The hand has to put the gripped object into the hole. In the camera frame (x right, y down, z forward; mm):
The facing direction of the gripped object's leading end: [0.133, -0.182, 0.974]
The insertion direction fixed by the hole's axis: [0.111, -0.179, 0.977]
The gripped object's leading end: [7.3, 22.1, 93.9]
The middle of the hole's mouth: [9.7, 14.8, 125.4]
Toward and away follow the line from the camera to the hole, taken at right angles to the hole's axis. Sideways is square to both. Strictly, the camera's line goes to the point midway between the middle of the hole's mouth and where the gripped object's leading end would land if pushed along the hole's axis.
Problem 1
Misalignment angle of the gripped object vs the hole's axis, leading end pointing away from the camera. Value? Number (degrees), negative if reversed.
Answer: 0

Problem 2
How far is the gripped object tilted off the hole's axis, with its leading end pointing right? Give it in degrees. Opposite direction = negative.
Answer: 1

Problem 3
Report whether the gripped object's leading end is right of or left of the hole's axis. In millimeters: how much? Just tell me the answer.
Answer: right, 1.3 mm

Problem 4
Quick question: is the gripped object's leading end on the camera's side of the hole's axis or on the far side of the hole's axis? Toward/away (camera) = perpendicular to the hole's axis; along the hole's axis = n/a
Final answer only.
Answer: far side
